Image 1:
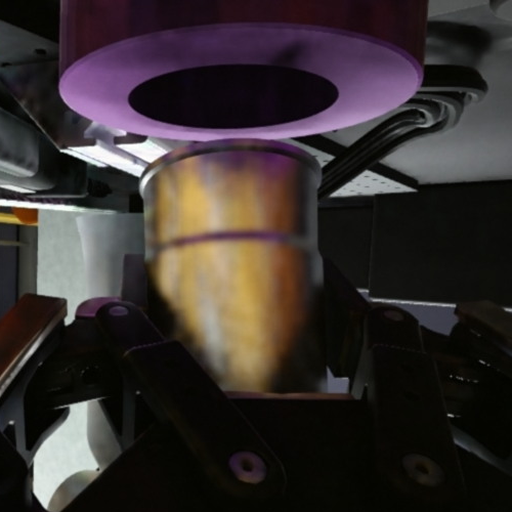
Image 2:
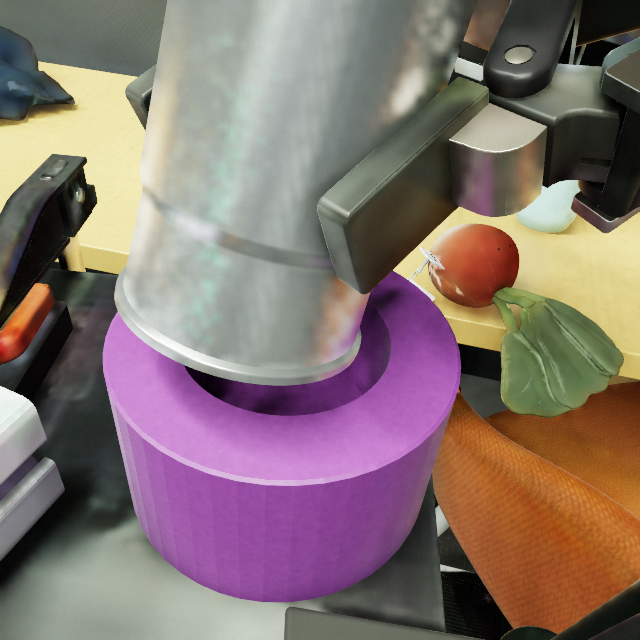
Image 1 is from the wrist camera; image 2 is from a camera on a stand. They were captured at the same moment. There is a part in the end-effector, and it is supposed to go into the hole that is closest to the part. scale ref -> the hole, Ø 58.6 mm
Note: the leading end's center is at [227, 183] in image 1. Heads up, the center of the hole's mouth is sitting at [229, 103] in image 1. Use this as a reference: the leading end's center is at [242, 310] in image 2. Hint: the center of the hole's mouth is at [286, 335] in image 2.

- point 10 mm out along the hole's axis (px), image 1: [227, 138]
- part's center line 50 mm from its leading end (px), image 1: [230, 336]
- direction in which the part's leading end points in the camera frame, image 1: [0.02, -0.98, 0.22]
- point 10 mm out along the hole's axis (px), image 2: [287, 307]
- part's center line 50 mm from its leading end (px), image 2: [299, 95]
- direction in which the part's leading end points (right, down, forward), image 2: [-0.28, 0.84, 0.46]
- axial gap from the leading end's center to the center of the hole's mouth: 20.3 mm
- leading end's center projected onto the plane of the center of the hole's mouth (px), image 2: [243, 371]
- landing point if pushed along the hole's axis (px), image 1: [230, 120]

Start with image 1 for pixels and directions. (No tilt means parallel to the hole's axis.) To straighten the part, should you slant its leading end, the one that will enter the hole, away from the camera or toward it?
toward

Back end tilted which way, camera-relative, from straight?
Toward the camera.

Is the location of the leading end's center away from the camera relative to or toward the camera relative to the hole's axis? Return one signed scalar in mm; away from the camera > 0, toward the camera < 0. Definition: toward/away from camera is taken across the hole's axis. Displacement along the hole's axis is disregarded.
18.1

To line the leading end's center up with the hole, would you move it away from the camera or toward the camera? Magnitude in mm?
toward, 18.1 mm

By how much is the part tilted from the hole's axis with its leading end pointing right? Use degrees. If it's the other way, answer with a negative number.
-3

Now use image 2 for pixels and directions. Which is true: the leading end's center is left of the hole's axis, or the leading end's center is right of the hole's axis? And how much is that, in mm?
left, 11.2 mm

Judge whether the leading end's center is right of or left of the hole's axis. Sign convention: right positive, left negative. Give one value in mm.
-11.2

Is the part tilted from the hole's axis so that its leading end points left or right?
left
